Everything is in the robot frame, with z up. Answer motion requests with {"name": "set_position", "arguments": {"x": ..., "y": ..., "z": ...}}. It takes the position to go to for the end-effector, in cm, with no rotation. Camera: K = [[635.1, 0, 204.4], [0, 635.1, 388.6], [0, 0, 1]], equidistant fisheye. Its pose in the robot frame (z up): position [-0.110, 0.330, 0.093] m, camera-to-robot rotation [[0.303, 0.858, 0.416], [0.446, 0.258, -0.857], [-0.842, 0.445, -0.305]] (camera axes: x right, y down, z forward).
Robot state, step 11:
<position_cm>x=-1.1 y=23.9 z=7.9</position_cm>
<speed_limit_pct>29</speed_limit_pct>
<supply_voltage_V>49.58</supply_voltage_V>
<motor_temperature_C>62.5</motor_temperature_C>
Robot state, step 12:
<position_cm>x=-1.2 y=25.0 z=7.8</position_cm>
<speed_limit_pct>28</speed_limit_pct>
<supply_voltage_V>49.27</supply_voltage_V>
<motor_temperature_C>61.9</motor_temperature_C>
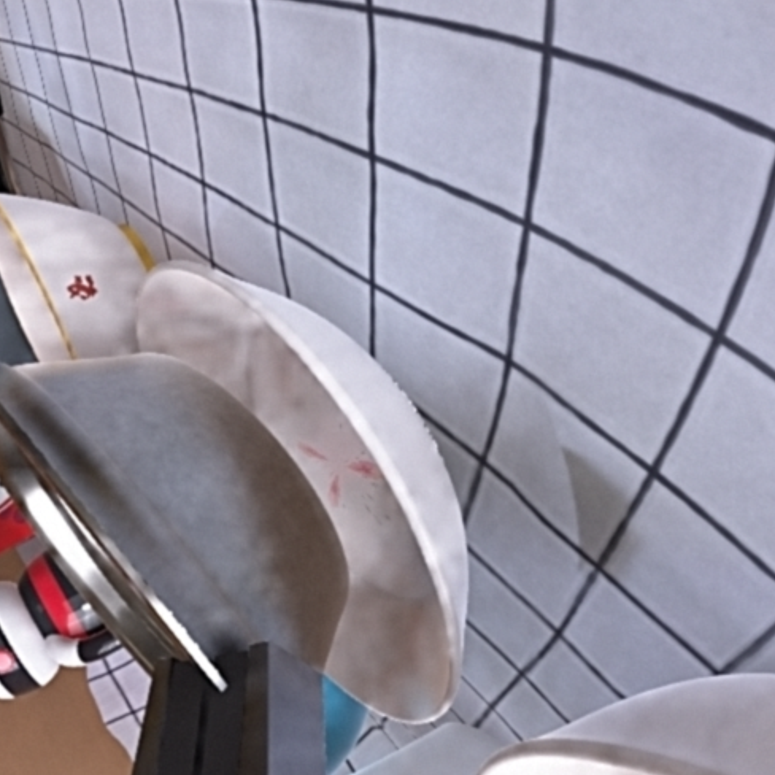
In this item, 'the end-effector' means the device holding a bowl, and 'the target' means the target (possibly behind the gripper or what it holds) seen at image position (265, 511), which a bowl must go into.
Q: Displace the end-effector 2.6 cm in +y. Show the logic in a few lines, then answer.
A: Now at x=-1.2 y=25.0 z=7.8
Move by x=0.0 y=2.6 z=0.0
x: -1.2 + 0.0 = -1.2
y: 25.0 + 2.6 = 27.6
z: 7.8 + 0.0 = 7.8
Answer: {"name": "set_position", "arguments": {"x": -1.2, "y": 27.6, "z": 7.8}}
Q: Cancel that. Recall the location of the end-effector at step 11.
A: x=-1.1 y=23.9 z=7.9
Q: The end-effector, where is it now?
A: x=-1.2 y=25.0 z=7.8
